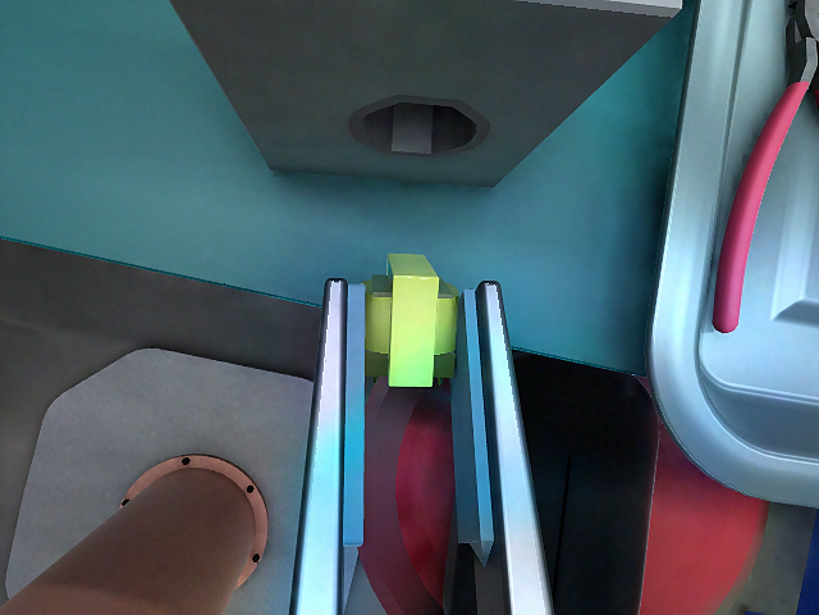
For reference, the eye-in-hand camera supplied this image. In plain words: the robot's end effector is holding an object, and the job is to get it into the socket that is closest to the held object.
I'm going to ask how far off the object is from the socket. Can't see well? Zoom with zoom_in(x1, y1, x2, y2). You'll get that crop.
zoom_in(260, 0, 680, 420)
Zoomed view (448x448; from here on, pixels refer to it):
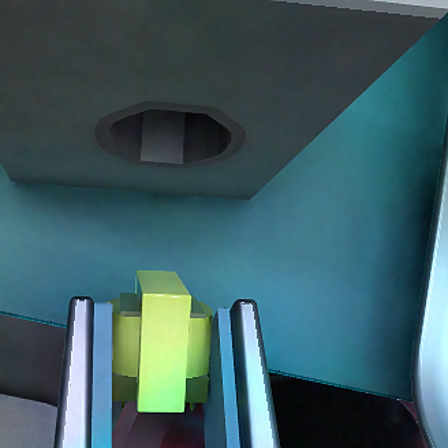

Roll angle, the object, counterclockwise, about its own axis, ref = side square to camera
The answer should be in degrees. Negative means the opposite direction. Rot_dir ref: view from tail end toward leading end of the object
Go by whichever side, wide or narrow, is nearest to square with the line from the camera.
-5

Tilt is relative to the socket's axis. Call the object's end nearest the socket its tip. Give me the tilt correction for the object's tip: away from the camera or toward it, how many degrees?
Away from the camera, 15°

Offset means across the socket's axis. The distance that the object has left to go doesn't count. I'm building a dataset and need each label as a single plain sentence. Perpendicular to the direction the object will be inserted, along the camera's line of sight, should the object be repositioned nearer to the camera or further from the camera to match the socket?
It should be repositioned further from the camera.
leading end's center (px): (160, 281)
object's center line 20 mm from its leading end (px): (155, 385)
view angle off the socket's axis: 72 degrees
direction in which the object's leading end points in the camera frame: [0.05, -0.97, -0.24]
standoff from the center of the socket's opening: 26.5 mm
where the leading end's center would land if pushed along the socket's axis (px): (169, 135)
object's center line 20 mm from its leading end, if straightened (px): (154, 391)
